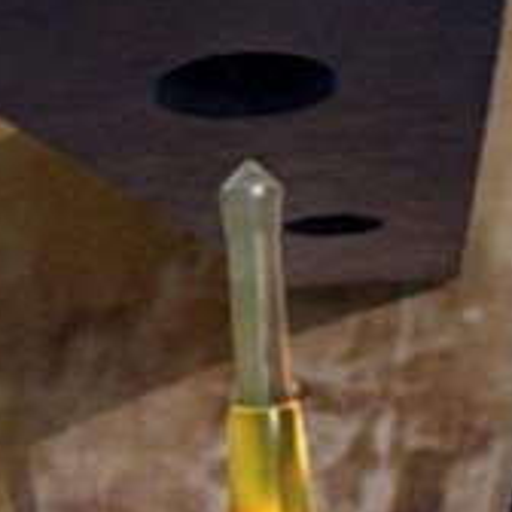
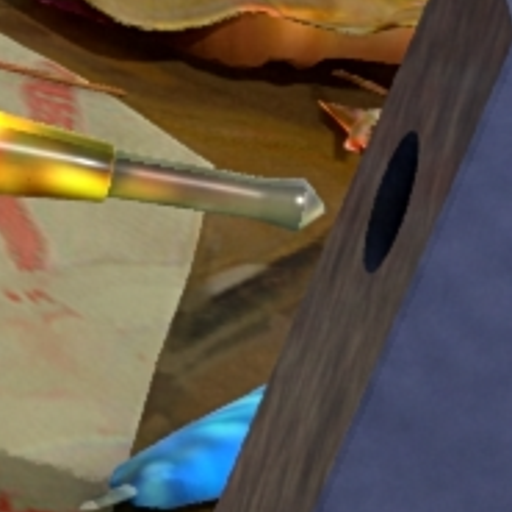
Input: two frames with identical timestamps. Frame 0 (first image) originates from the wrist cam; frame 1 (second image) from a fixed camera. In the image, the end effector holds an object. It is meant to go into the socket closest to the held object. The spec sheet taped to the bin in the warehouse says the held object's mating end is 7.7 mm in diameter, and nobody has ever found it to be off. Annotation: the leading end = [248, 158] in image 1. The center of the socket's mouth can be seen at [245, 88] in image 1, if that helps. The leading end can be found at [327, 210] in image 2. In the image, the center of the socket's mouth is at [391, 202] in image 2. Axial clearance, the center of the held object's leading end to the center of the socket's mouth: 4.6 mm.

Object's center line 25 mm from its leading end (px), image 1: [269, 490]
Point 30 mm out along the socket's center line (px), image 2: [48, 92]
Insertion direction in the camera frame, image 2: [0.91, 0.31, 0.26]
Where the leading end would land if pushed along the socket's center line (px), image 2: [378, 226]
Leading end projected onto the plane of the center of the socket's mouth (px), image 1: [245, 102]
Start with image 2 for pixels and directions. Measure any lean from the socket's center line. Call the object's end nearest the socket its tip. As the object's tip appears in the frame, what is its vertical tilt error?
Tip tilted up
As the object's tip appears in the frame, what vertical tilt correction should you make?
Tip tilted down
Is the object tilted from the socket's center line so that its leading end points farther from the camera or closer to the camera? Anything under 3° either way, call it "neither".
Closer
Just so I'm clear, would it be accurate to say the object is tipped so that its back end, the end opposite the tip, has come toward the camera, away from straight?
No
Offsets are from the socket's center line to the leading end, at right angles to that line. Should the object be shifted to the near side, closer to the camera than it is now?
Yes
